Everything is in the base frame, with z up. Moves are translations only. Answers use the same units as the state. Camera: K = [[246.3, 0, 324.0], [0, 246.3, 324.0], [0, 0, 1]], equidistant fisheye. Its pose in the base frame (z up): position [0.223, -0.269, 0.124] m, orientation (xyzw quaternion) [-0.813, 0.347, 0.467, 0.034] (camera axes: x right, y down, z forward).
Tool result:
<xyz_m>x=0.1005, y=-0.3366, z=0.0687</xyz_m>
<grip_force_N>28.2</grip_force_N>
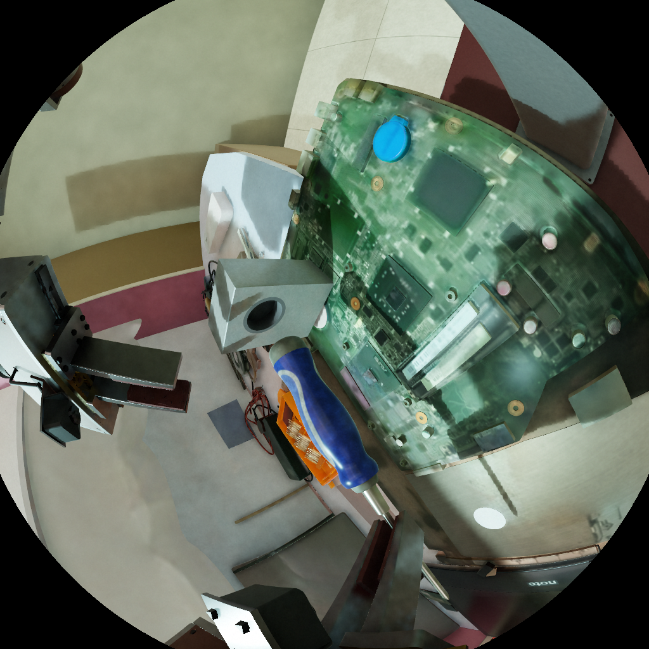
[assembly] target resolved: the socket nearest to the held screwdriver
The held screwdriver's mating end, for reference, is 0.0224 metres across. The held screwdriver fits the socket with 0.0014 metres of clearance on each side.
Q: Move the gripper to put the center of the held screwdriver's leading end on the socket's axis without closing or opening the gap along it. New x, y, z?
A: x=0.1006, y=-0.3366, z=0.0687

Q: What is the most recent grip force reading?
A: 28.2 N

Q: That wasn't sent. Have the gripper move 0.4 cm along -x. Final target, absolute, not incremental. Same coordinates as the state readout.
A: x=0.0965, y=-0.3366, z=0.0687
